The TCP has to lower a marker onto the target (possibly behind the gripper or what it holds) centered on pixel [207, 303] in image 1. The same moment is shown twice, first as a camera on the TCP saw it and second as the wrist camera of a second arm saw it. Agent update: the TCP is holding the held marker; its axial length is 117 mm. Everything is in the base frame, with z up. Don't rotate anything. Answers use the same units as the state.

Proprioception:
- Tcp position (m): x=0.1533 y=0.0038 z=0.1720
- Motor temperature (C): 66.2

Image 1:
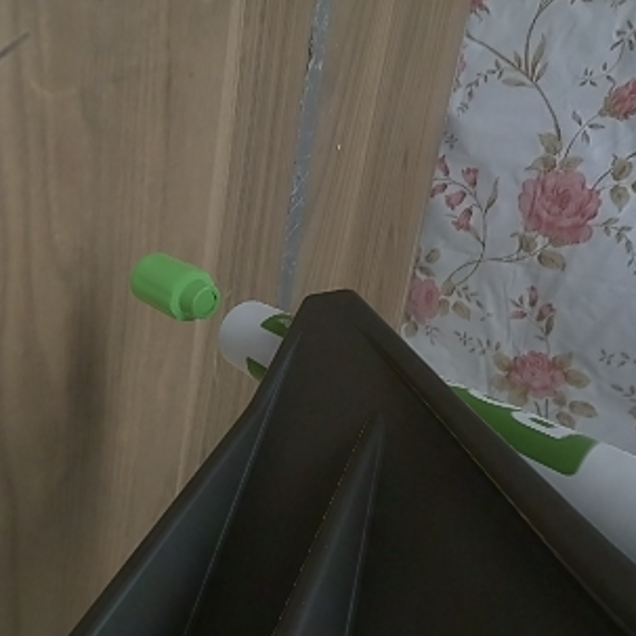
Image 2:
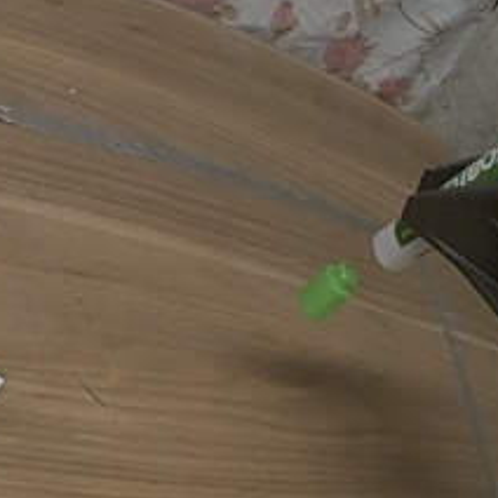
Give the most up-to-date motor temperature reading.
66.2 C
